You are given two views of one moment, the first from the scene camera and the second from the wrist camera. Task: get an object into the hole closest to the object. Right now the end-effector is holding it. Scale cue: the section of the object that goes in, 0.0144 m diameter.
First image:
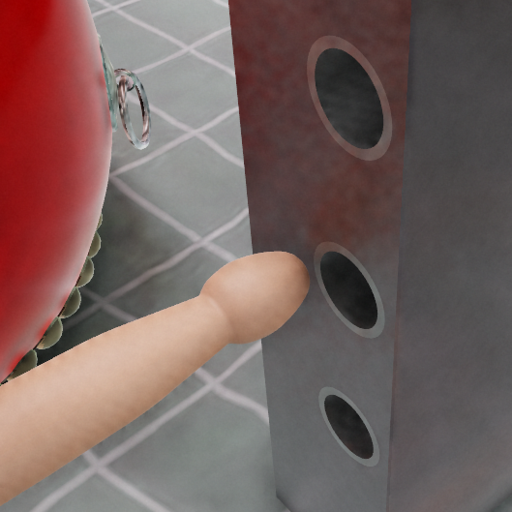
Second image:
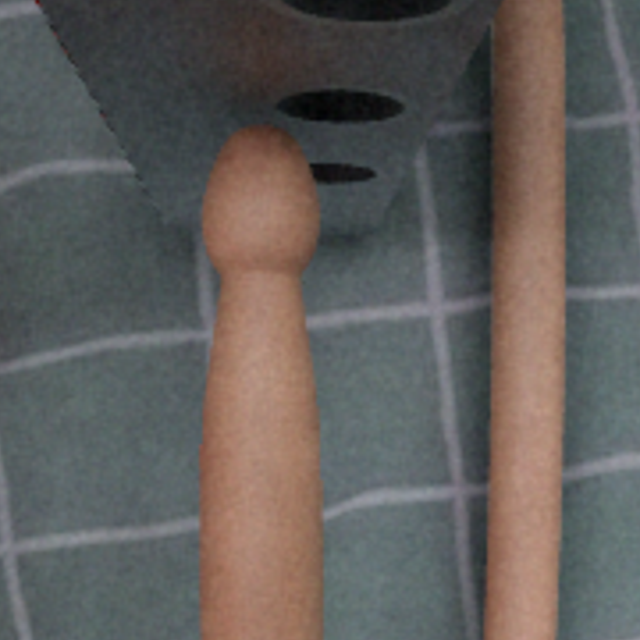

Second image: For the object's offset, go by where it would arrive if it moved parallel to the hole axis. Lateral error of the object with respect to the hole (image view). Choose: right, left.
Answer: Left

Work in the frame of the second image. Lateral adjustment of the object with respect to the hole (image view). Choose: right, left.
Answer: Right

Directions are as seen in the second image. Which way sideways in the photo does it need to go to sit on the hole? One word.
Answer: right
